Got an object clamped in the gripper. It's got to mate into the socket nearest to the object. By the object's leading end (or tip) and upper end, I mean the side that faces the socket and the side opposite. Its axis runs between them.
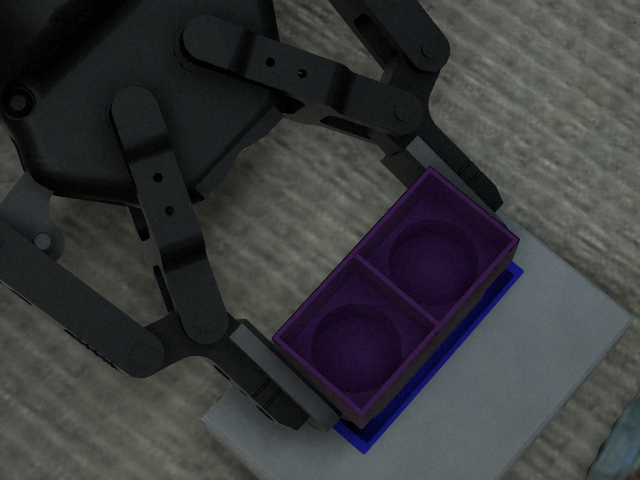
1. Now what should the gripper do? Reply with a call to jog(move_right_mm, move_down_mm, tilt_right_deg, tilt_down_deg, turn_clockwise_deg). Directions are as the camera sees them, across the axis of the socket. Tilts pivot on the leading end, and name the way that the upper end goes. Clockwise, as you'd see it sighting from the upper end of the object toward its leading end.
jog(1.4, -0.9, -1, 0, 0)
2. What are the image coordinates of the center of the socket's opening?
[397, 321]
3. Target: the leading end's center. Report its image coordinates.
[393, 324]
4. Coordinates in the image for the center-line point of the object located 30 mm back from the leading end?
[395, 297]
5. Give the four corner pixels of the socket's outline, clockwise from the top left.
[427, 204], [514, 275], [367, 444], [279, 368]
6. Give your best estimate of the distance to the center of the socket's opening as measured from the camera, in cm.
44.0 cm
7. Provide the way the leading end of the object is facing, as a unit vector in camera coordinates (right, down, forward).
[0.02, 0.29, 0.96]
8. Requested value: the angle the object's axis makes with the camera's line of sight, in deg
14 degrees
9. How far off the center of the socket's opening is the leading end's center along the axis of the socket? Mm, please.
Unclear when looking along the axis: roughly 0 to 32 mm. A side view would settle it.
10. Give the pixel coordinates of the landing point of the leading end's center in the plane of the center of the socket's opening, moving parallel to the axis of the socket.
[393, 324]
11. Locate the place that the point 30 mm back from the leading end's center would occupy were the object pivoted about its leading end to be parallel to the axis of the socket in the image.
[393, 297]
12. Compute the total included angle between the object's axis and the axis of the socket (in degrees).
1 degree
